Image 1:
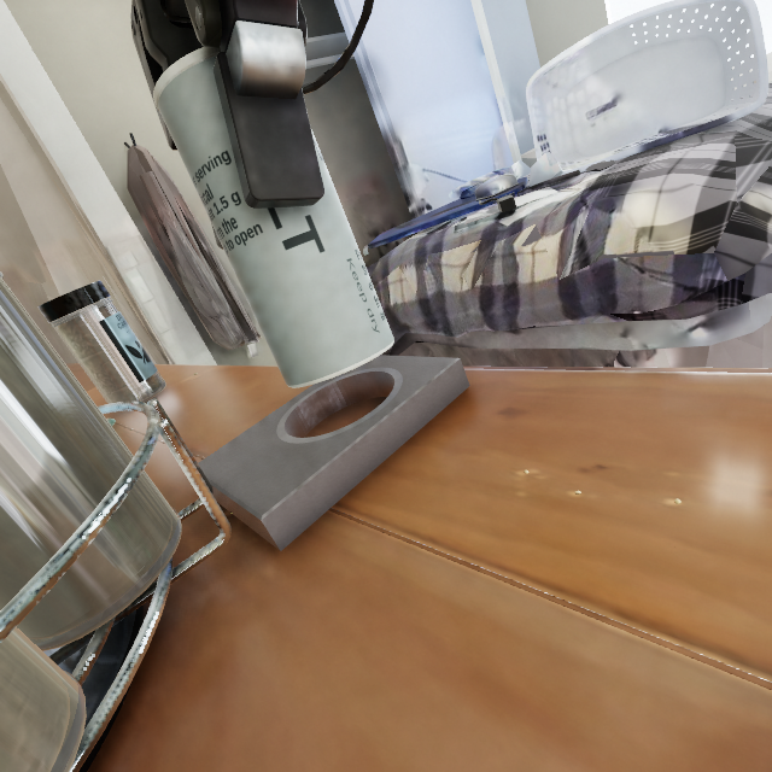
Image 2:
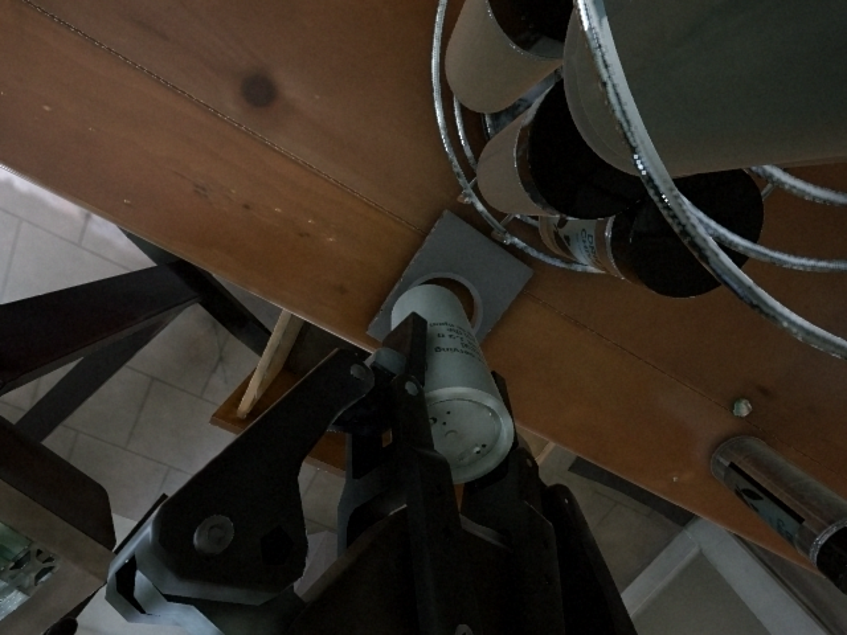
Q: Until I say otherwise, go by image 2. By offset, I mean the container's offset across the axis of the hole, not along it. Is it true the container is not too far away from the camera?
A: Yes

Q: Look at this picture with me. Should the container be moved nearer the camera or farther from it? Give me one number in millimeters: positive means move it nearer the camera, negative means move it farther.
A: -4.6 mm

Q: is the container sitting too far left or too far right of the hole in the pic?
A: too far left

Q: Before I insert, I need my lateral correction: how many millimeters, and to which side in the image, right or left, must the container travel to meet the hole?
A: 8.3 mm, right

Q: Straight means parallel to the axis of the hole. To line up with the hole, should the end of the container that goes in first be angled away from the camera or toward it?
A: away
